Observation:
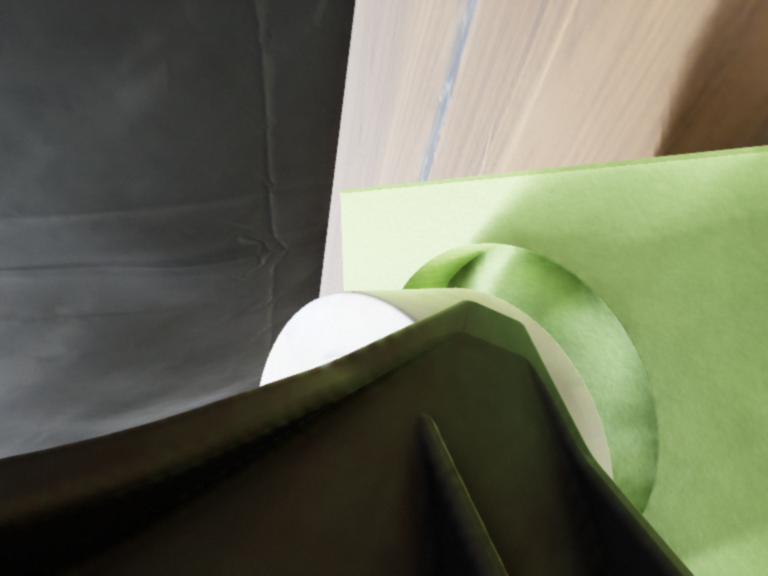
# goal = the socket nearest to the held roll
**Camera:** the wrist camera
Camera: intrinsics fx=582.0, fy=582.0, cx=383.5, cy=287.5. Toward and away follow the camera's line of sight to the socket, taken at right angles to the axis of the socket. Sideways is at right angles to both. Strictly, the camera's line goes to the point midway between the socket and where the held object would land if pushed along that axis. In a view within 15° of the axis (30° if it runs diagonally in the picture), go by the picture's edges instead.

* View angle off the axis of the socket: 39°
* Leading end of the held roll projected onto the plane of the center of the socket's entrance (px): (479,441)
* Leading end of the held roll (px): (457,450)
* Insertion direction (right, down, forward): [0.72, -0.09, 0.69]

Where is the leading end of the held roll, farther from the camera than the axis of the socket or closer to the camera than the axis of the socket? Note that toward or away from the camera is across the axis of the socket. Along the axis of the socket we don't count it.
Farther

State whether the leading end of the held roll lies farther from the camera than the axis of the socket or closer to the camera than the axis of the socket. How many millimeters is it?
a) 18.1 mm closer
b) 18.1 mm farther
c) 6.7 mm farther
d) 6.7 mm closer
c
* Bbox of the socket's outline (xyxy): [378, 243, 658, 572]
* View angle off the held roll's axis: 44°
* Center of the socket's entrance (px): (490,405)
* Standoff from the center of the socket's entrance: 7.2 mm
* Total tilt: 4°
